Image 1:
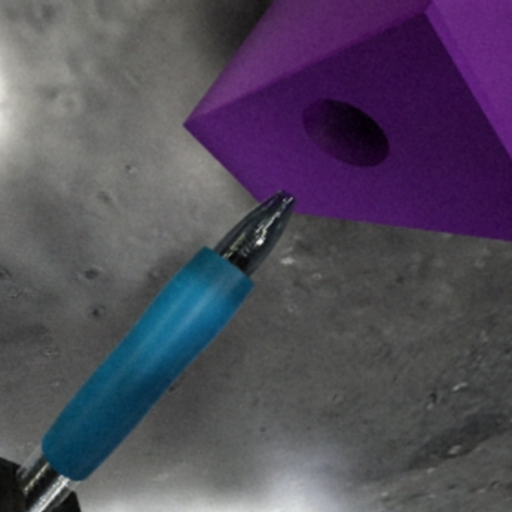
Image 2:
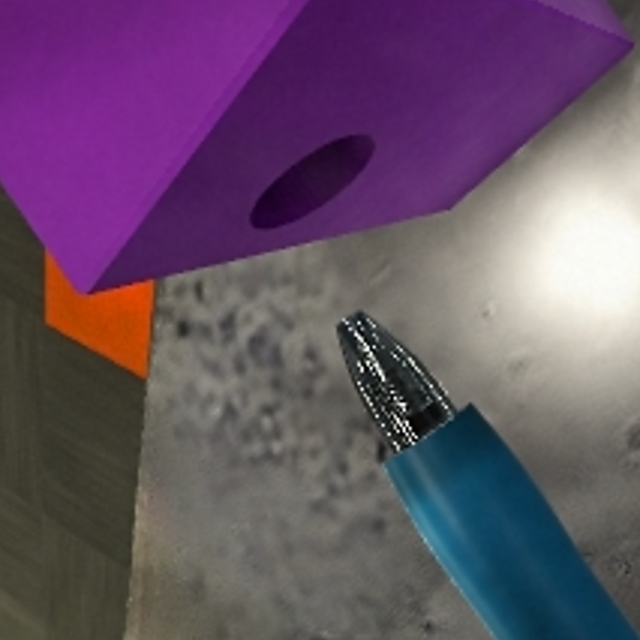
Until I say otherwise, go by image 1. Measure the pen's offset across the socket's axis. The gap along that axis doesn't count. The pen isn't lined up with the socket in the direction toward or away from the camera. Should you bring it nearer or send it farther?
Farther

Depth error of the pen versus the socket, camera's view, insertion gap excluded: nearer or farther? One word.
nearer
